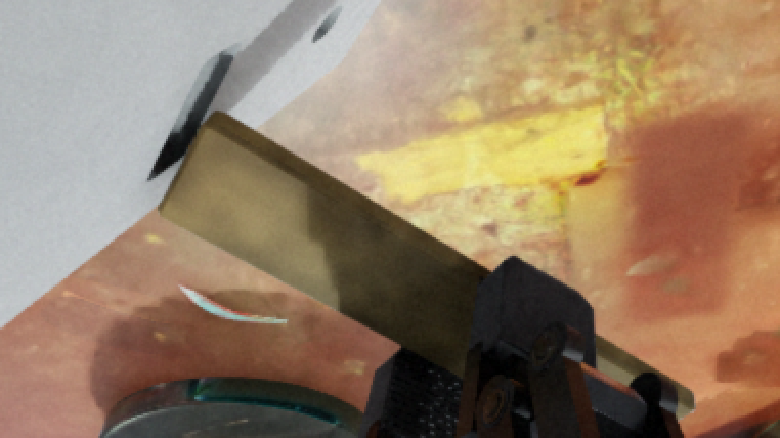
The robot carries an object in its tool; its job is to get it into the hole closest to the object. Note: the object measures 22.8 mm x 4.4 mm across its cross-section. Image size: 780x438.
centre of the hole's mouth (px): (192, 114)
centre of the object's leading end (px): (183, 162)
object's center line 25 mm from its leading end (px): (328, 243)
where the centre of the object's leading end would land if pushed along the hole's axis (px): (168, 150)

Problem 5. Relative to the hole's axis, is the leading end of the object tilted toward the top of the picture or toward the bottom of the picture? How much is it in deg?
8.5° down

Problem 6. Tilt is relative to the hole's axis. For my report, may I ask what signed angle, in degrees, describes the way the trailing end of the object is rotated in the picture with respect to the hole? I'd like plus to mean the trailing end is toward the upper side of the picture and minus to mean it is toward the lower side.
+8.5°

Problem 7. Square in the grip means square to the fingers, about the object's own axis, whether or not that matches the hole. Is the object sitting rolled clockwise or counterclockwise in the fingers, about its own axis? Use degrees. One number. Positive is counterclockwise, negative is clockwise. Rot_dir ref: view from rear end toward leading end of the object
-2.0

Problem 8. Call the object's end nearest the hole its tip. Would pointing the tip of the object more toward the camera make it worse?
Yes

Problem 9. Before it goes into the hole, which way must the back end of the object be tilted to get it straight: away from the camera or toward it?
The back end must be tilted 8.1° toward the camera.

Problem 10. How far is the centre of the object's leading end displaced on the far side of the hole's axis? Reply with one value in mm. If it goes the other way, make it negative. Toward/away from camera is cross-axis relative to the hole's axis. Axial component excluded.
3.9

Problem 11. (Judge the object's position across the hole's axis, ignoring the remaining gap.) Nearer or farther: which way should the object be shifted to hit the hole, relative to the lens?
Nearer
